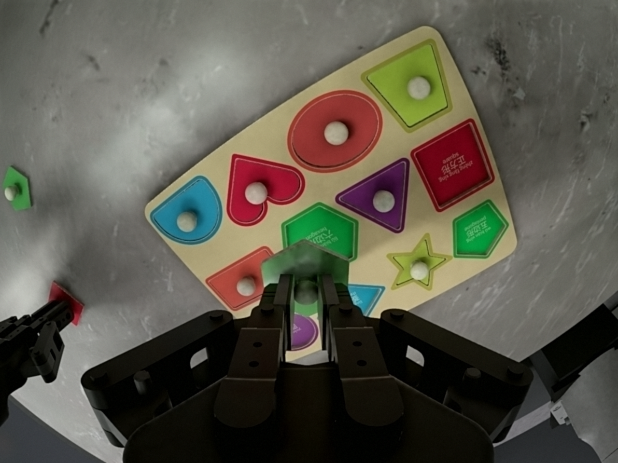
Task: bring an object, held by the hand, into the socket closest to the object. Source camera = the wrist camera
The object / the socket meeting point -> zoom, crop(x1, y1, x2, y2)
crop(180, 120, 400, 340)
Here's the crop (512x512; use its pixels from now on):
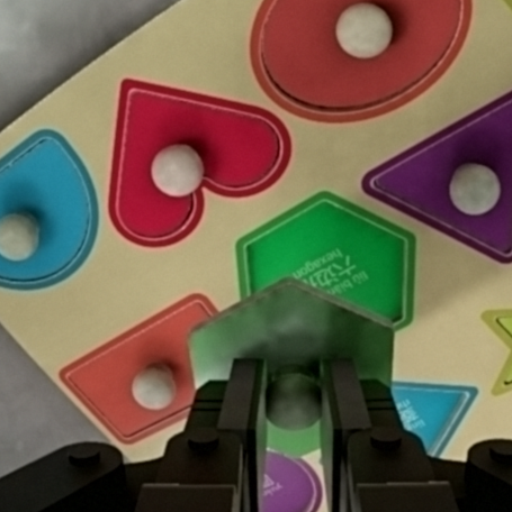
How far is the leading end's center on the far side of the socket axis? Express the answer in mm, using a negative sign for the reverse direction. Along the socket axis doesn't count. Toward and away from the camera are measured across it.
-6
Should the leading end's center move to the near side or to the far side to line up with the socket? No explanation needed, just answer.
far side
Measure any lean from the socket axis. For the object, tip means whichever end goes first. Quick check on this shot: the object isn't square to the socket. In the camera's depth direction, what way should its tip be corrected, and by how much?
Away from the camera, 3°
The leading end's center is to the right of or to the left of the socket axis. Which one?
left
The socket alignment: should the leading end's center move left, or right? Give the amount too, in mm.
right, 9 mm
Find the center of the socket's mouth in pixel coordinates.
(327,283)
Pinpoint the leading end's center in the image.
(293,370)
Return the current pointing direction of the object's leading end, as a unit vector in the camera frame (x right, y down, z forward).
[-0.02, -0.51, 0.86]
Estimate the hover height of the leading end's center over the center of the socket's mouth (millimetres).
50 mm
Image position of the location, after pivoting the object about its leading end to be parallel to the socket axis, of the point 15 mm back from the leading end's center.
(292,413)
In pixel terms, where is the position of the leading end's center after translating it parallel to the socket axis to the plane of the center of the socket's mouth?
(295,265)
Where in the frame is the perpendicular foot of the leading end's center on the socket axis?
(332,391)
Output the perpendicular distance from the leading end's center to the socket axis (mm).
11 mm
